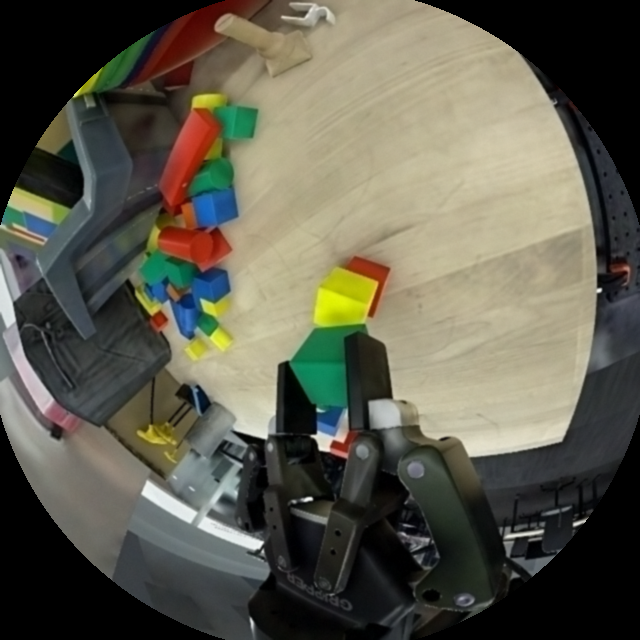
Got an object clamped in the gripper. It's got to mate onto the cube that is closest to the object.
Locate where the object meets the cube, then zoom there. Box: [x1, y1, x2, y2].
[290, 250, 460, 420]
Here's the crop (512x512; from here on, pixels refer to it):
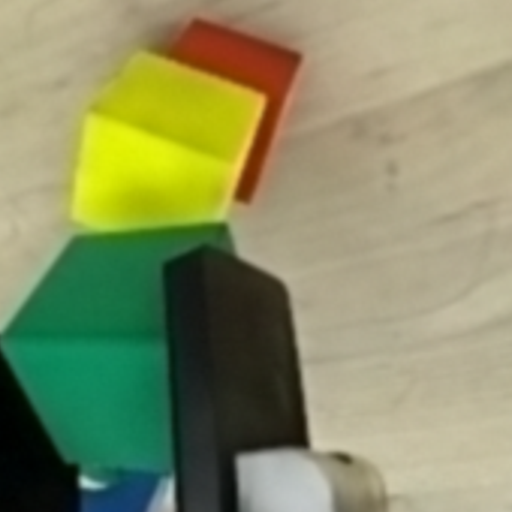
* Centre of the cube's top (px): (144,195)
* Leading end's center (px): (170,293)
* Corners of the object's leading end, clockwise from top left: (72,233), (228,218), (266,351), (124,352)
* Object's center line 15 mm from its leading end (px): (142,349)
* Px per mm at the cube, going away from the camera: 3.8
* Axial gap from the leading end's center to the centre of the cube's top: 17.8 mm
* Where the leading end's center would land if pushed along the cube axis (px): (200,233)

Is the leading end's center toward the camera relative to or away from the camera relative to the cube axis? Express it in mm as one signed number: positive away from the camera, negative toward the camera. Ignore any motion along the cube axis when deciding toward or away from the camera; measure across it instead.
1.7

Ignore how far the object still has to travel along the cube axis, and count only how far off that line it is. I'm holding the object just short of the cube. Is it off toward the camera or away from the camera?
It's off away from the camera.

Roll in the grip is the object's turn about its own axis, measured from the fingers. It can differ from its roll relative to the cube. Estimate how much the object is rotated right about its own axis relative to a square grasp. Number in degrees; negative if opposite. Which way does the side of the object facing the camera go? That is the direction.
19

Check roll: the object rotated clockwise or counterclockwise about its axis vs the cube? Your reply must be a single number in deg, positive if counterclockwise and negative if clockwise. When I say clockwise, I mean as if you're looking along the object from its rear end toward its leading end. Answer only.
32

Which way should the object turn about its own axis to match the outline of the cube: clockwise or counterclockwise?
Clockwise

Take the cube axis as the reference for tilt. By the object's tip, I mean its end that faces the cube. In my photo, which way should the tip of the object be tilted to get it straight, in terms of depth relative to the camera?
Toward the camera

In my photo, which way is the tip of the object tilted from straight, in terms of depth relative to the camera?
Away from the camera
